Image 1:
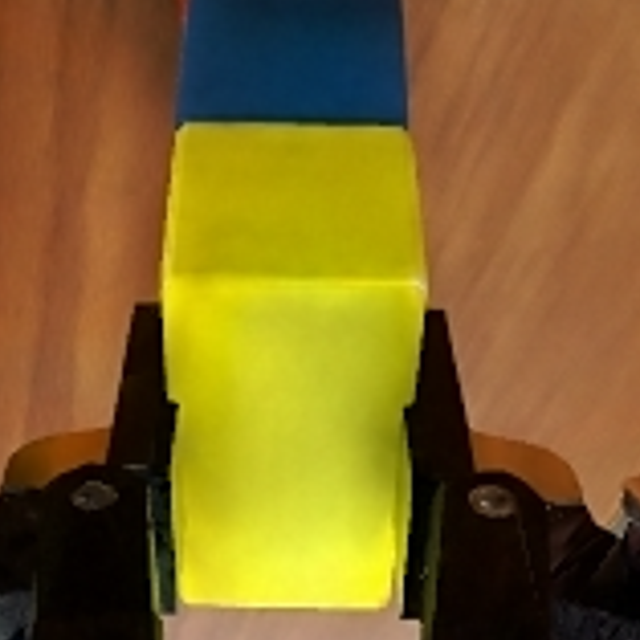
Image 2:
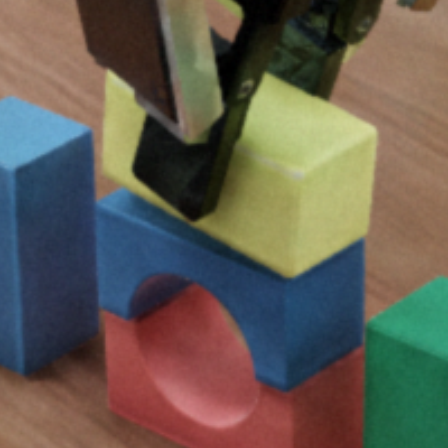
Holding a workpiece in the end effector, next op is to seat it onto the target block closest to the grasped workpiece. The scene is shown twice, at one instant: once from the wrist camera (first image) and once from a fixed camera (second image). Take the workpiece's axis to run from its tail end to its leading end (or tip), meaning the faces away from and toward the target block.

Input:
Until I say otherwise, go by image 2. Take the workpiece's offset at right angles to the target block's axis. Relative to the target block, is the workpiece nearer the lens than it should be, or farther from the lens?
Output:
Nearer
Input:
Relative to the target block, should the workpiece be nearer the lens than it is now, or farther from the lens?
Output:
Farther
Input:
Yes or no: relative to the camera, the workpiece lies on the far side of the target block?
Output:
No
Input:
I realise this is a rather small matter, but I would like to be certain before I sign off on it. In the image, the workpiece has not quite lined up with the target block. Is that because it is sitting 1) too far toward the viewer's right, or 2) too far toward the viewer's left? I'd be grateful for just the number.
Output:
1
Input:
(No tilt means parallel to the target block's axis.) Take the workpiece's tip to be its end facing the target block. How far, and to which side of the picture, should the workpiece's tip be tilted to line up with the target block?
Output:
4° to the right
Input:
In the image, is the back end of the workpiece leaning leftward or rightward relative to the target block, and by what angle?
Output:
Rightward, 4°
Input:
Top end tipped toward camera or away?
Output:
toward
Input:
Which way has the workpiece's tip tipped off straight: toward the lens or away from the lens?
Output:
Away from the lens, by 4°.
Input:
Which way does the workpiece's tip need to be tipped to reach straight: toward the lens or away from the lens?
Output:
Toward the lens, by 4°.
